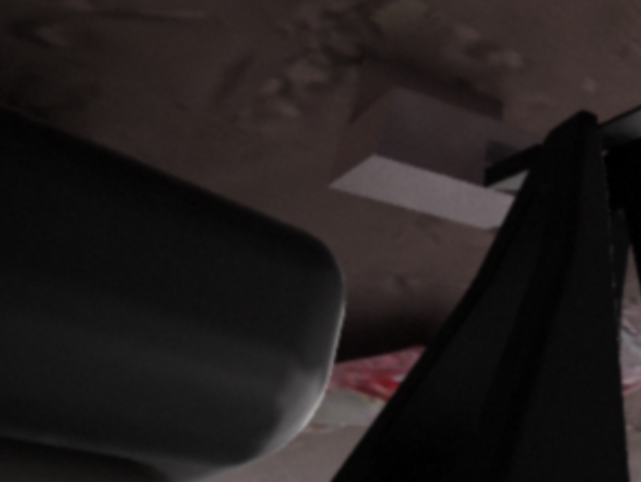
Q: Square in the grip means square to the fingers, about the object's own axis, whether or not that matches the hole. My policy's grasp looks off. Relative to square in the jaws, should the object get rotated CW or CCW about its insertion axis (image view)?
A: CW
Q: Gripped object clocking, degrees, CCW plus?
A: +14°
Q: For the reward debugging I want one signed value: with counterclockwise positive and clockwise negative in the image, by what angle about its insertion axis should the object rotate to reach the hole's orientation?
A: -13°
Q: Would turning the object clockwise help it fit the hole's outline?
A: Yes.
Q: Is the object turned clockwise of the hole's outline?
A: No.
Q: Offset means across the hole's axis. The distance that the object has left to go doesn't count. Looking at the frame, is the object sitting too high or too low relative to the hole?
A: Too low
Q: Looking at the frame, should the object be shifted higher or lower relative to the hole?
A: Higher
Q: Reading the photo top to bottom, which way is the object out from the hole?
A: Toward the bottom
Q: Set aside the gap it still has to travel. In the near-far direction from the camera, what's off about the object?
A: It's too near the camera.
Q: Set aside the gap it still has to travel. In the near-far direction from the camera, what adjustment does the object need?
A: Move it farther from the camera.
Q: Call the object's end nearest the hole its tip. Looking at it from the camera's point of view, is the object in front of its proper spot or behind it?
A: front
